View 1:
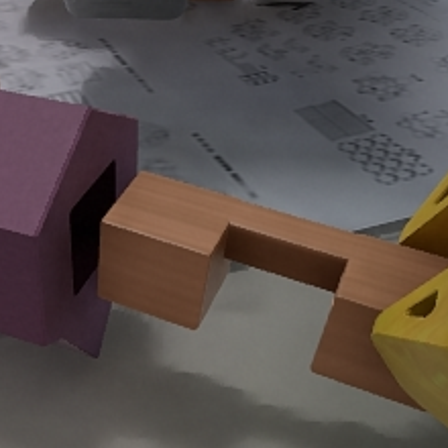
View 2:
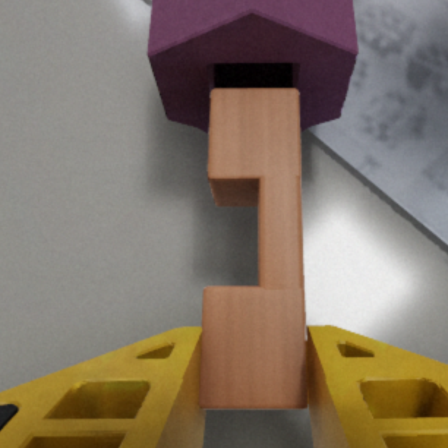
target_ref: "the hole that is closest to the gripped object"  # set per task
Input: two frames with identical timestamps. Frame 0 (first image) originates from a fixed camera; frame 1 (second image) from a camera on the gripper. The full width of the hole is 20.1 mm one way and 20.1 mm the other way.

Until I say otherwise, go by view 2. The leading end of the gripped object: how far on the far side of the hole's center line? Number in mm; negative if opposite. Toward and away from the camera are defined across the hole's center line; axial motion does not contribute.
+0.2
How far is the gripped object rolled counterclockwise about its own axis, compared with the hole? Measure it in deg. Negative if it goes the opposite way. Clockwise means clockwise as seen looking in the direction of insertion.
+0.6
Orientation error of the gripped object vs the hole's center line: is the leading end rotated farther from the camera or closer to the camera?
closer
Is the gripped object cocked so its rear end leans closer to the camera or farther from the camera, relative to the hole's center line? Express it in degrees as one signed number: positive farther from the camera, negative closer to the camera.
+3.9
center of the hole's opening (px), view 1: [94, 227]
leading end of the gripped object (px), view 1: [117, 233]
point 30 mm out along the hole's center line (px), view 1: [246, 265]
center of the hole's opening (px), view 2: [253, 90]
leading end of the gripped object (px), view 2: [255, 108]
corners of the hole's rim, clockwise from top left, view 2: [205, 63], [300, 62], [294, 113], [213, 114]
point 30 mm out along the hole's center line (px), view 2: [254, 212]
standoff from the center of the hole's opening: 4.7 mm
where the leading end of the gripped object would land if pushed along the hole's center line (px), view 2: [255, 91]
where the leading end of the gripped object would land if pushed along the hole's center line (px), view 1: [95, 227]
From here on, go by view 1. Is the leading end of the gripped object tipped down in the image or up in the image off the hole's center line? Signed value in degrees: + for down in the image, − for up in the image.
-3.5
